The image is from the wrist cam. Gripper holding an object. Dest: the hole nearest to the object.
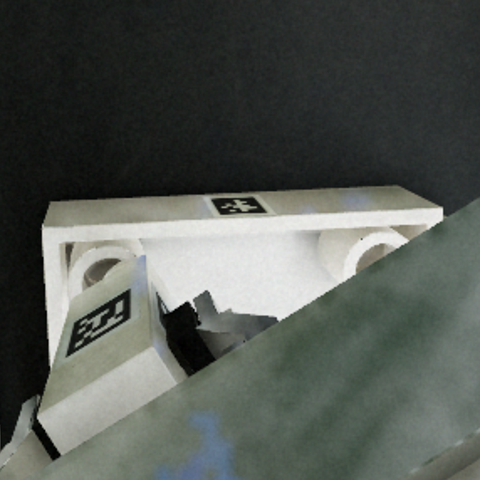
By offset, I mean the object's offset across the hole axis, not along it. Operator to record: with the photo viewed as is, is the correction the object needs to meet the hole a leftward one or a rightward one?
Leftward
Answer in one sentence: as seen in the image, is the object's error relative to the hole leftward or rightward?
Its error is rightward.
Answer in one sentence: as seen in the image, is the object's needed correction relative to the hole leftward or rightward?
Its needed correction is leftward.
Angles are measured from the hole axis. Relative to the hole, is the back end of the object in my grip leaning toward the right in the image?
No
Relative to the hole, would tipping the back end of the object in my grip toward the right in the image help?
Yes
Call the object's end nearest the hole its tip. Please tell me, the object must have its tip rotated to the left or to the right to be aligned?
To the left.
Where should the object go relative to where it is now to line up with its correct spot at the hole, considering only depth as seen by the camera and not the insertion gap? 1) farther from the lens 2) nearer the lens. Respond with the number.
1
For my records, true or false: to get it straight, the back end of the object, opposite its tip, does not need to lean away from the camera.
False
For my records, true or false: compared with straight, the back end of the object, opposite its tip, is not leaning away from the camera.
True
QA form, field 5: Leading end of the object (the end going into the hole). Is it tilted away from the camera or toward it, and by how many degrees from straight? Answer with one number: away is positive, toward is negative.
7°
